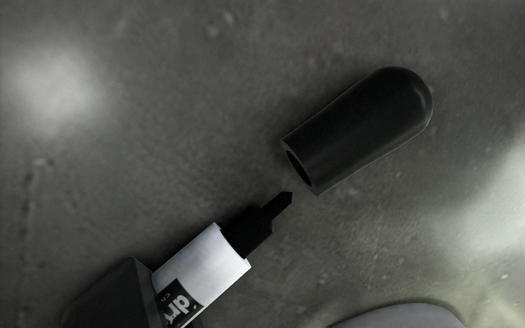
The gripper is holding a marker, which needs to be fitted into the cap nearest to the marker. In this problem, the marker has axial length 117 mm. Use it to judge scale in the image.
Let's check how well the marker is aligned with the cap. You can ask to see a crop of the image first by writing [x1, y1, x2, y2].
[200, 90, 380, 270]
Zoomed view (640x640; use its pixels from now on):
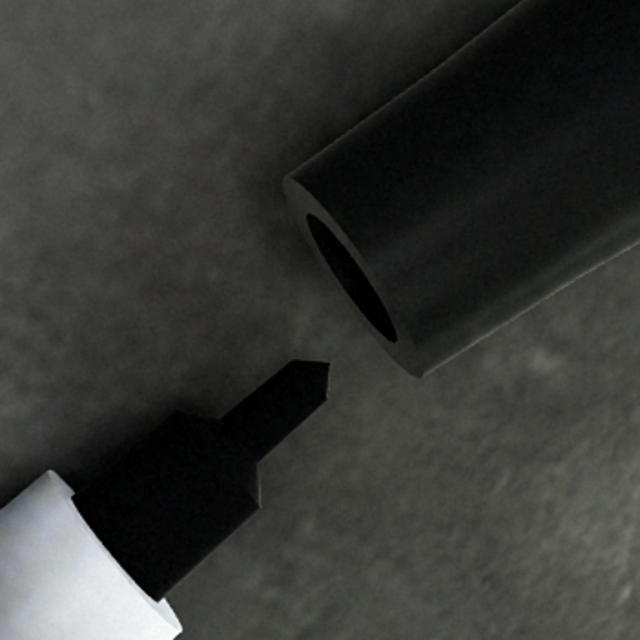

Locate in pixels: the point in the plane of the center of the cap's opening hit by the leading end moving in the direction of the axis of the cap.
(366, 337)

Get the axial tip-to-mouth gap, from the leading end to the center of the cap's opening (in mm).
3.4 mm

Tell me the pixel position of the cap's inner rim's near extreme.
(360, 268)

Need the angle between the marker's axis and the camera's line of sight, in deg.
82°

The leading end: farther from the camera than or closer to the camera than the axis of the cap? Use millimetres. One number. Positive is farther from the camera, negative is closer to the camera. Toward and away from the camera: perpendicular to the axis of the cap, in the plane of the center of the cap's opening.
9.7

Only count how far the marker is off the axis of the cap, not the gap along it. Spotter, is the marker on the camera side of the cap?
No

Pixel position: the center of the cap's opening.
(350, 277)

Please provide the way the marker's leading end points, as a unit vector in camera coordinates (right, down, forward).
[0.76, -0.64, 0.12]

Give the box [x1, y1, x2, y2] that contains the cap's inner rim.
[306, 212, 396, 342]

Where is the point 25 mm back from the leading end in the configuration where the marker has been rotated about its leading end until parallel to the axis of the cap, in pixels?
(50, 553)

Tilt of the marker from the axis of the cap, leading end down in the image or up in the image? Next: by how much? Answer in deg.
Up, 6°

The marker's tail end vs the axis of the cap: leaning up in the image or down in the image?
Down

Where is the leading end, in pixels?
(330, 362)

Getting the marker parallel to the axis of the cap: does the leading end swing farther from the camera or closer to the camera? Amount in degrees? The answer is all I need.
Closer, 2°
